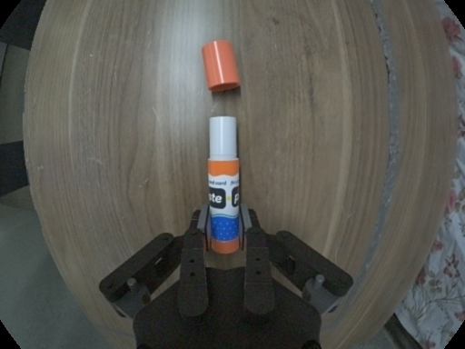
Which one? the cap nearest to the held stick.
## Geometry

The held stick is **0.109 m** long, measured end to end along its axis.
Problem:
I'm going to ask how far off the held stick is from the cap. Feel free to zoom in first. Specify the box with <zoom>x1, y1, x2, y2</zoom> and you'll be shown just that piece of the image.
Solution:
<zoom>140, 60, 300, 220</zoom>
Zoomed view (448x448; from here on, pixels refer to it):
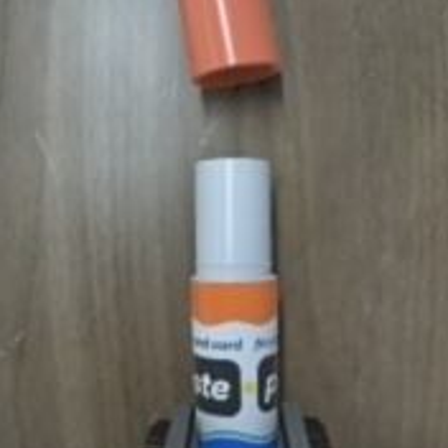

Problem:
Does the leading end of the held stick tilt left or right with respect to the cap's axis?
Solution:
right

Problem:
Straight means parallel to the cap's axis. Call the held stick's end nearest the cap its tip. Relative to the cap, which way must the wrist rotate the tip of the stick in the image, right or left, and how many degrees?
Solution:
Left, 9 degrees

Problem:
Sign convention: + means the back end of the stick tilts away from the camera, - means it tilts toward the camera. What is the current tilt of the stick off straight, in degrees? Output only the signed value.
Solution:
-4

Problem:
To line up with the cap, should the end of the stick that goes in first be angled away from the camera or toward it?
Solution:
toward
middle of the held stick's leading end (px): (232, 163)
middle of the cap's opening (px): (236, 75)
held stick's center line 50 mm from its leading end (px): (235, 341)
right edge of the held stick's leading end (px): (270, 163)
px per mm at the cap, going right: 3.6
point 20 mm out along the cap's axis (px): (248, 144)
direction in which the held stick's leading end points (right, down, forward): [-0.01, -0.99, -0.17]

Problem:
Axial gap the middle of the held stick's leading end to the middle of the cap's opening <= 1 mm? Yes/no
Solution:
no
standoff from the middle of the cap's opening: 24.5 mm
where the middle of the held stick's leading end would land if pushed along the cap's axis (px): (217, 78)
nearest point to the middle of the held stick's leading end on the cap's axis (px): (251, 160)
